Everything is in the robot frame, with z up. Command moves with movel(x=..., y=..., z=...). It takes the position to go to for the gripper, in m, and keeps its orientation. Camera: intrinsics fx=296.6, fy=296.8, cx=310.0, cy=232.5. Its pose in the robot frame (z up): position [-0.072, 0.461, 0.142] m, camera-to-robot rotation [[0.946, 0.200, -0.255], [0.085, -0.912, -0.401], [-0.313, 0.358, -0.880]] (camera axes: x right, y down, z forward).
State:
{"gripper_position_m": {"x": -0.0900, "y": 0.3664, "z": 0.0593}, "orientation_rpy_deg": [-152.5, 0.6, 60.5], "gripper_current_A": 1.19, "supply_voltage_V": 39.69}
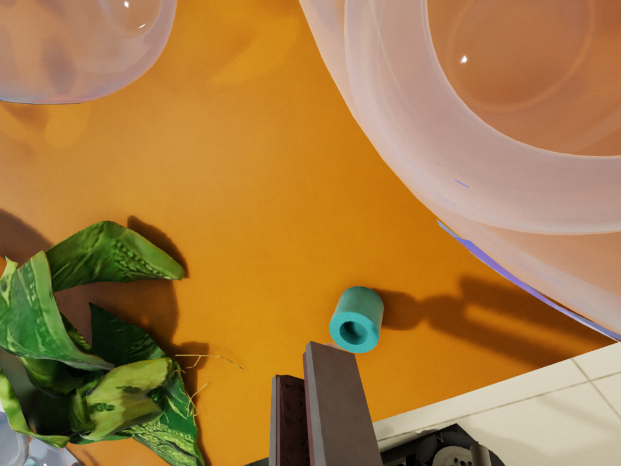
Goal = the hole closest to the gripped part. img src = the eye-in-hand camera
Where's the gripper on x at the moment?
-0.0900

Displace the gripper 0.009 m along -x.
movel(x=-0.0990, y=0.3664, z=0.0593)
